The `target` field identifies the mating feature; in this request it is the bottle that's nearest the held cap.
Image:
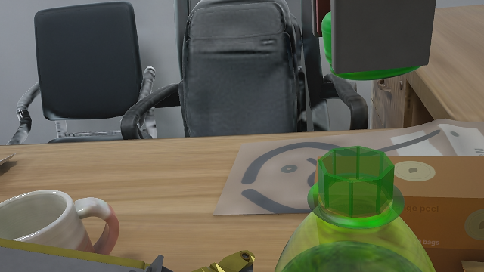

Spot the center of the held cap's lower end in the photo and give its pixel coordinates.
(377, 63)
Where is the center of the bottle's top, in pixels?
(354, 162)
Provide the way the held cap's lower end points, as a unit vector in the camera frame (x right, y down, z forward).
[0.22, 0.88, 0.43]
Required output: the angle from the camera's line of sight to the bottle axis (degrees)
60°
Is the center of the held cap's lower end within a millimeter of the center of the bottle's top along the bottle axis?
No
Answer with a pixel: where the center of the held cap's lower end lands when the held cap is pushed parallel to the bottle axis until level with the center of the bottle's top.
(374, 157)
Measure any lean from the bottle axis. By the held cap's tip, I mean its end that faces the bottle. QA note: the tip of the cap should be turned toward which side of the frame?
Left
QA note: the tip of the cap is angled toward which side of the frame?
Right
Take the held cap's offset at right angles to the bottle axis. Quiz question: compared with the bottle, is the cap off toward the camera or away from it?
Away from it
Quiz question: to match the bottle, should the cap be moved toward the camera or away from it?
Toward it
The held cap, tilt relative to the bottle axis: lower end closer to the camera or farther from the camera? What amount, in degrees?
Farther, 2°
